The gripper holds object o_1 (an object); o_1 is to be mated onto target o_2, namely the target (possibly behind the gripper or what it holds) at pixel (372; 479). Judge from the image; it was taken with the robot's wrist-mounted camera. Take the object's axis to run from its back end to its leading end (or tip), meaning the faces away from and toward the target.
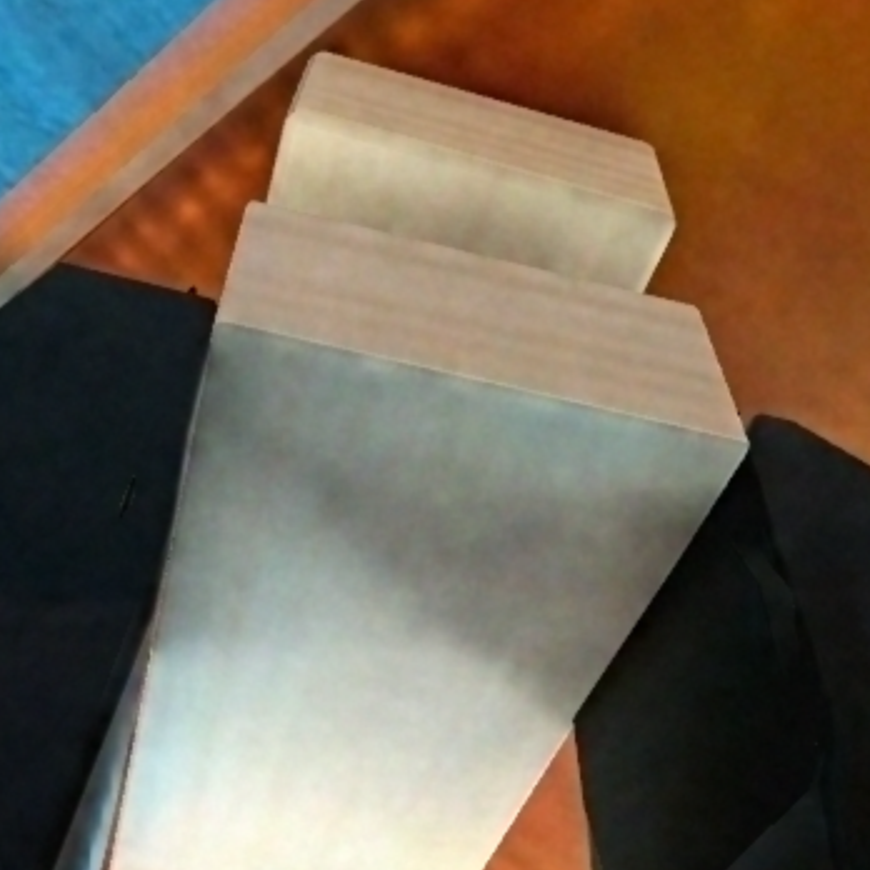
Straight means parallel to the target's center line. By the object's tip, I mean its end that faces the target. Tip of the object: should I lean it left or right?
Right.
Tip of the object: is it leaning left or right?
Left.
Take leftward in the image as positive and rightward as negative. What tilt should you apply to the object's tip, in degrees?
-3°
